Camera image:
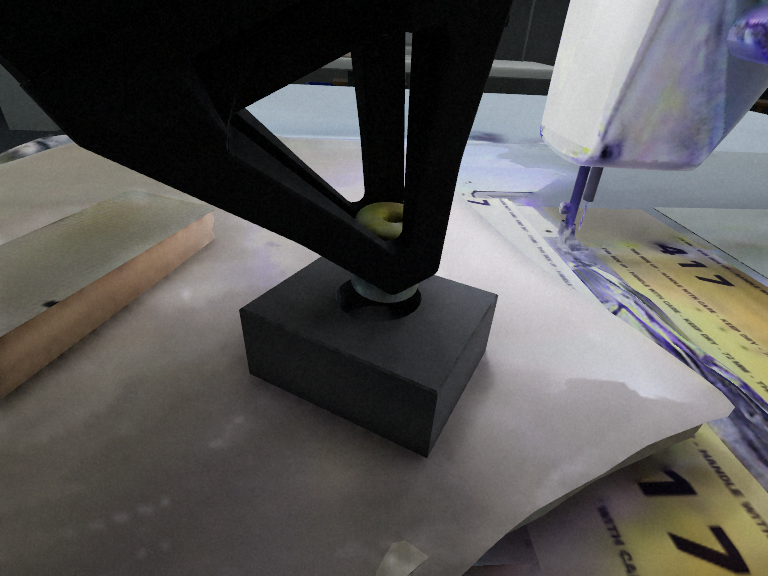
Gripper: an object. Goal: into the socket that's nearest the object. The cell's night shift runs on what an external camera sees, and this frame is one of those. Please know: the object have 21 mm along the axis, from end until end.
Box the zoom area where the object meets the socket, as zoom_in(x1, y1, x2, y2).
zoom_in(290, 180, 460, 350)
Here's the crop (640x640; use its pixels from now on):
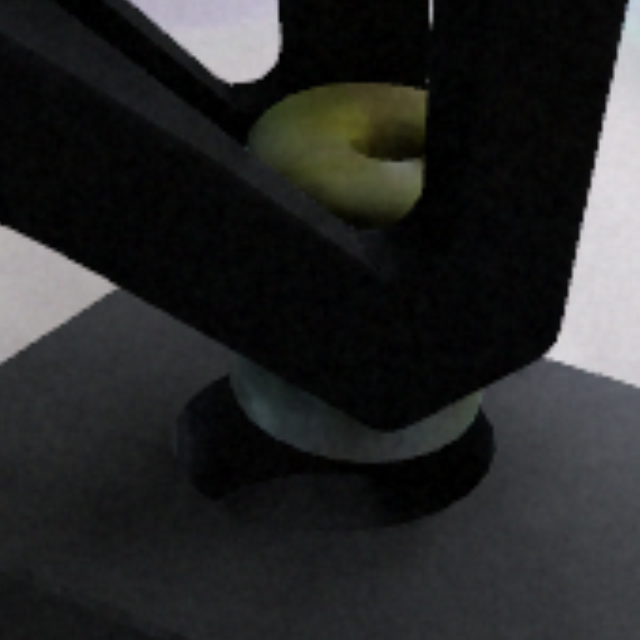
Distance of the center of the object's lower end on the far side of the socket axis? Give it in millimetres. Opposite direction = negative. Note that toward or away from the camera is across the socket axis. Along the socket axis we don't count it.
-1
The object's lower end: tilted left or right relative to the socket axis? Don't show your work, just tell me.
left
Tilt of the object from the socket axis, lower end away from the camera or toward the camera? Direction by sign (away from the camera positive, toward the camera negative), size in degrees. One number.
5
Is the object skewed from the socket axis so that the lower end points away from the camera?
yes
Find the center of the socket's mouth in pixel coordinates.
[334, 435]
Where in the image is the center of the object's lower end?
[356, 381]
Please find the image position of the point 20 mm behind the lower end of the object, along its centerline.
[392, 152]
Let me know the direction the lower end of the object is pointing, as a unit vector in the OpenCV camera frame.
[-0.13, 0.79, 0.59]
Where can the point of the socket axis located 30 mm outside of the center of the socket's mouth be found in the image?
[353, 76]
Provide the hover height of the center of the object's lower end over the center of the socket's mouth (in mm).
6 mm
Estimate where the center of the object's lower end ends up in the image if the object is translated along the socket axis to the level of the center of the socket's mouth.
[352, 440]
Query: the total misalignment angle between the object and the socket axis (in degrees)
6°
